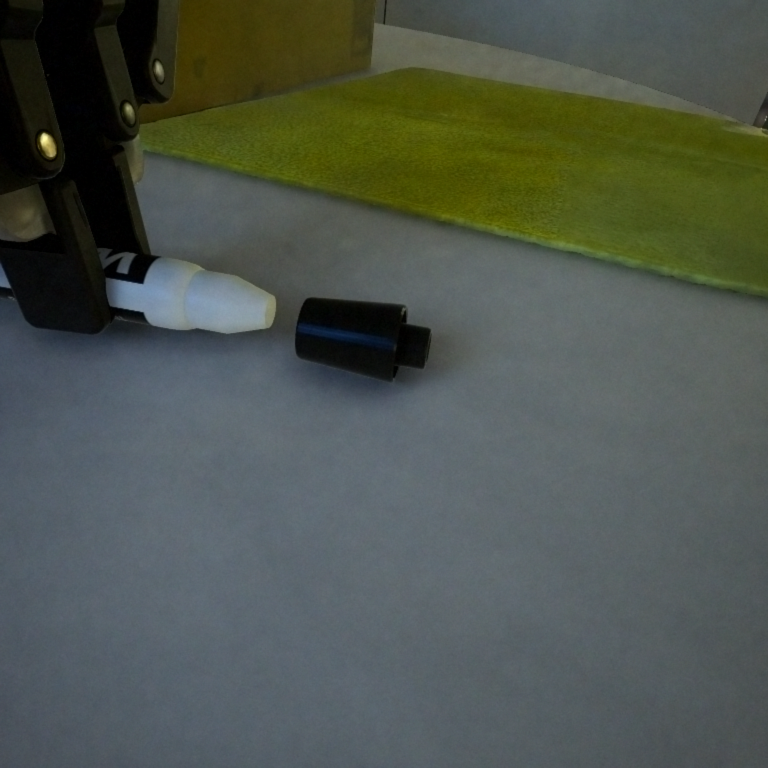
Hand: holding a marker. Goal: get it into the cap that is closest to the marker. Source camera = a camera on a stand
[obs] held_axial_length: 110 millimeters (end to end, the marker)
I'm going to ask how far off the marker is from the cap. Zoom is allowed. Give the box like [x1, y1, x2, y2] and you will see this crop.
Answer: [60, 130, 390, 460]
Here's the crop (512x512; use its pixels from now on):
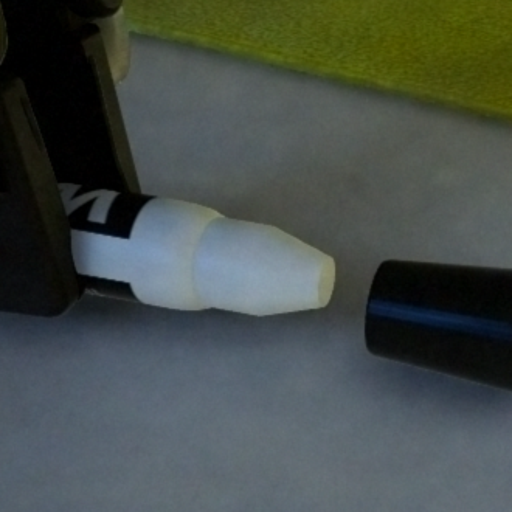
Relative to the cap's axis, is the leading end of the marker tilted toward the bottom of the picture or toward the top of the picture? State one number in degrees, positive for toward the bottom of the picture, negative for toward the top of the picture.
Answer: 0.7
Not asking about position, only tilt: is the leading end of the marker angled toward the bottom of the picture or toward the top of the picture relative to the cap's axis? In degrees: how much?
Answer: 0.7 degrees down
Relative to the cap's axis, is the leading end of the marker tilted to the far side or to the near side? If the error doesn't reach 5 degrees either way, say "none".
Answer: none
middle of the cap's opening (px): (381, 307)
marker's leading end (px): (326, 282)
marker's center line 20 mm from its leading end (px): (206, 260)
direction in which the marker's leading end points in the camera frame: [0.98, 0.19, -0.09]
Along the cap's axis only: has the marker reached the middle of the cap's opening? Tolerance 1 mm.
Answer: no
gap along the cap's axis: 9.4 mm
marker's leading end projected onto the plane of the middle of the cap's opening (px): (384, 291)
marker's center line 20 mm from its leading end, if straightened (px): (207, 262)
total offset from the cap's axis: 2.5 mm
